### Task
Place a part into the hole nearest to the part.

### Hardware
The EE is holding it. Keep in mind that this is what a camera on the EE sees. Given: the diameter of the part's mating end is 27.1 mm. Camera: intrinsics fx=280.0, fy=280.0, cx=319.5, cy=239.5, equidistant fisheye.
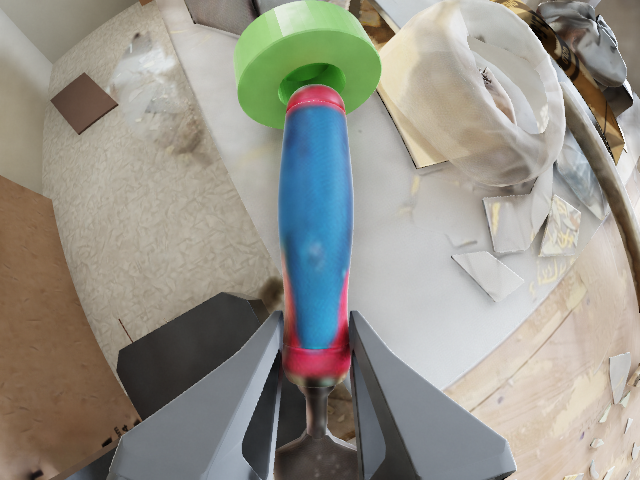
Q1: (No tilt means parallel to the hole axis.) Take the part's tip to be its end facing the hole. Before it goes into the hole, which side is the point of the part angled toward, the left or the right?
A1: It's angled toward the right.

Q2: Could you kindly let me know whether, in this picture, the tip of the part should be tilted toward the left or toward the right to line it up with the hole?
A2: The tip should be tilted toward the left.

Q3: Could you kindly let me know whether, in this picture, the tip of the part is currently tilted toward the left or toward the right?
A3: The tip is tilted toward the right.
